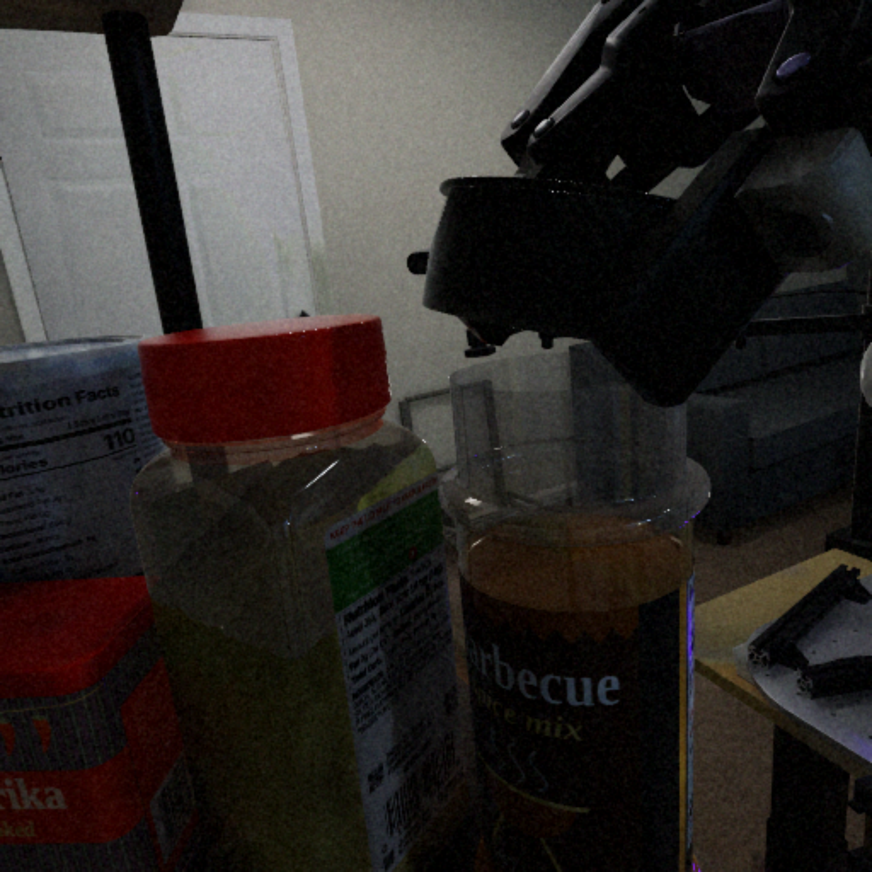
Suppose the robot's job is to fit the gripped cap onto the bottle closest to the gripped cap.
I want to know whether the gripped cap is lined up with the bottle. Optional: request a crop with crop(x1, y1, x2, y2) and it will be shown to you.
crop(362, 100, 872, 610)
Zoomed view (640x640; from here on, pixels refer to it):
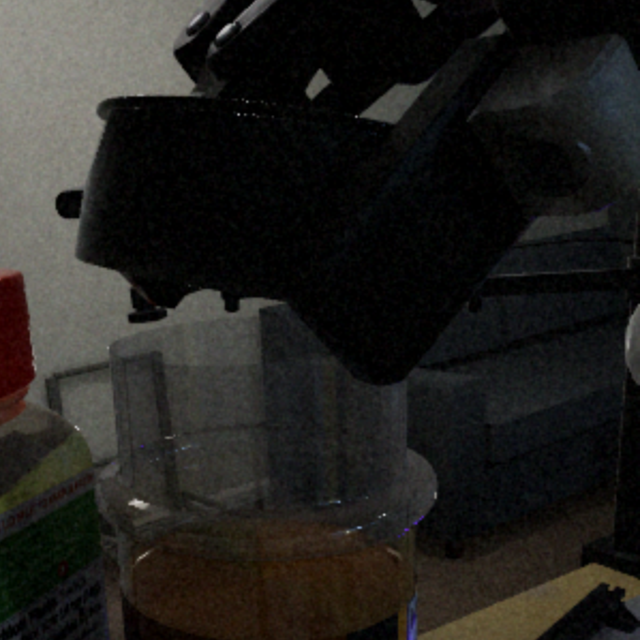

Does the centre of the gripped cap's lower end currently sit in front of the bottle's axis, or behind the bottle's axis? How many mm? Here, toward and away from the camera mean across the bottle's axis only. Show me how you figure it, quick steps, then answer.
Lower end at (248, 283), bottle at (258, 461)
Gap along the axis ≈ 29.0 mm
Pushed straight on, it lands at (255, 461)
Its miss has a component of 0.2 px away from the viewer
Scale that way ≈ 1.88 px/mm
Offset = 0.2 / 1.88 = 0.1 mm
=> Behind, 0.1 mm

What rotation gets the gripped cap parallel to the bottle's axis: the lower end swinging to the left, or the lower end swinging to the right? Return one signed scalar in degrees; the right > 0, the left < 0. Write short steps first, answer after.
Lower end at (248, 283)
20 mm back along its center line: (274, 150)
If it were straight, that would be at (242, 149)
The difference has a component of 31.7 px to the right
At about 6.85 px/mm, that's 31.7 / 6.85 = 4.6 mm
Its rear end leans asin(4.6 / 20) = 13° that way, so its lower end points to the left
=> 13
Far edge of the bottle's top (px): (256, 420)
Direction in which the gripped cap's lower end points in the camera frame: [-0.15, 0.96, 0.25]
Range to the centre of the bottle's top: 13.7 cm
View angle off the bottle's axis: 72°
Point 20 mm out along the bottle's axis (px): (253, 341)
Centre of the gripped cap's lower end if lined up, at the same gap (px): (251, 283)
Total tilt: 14°
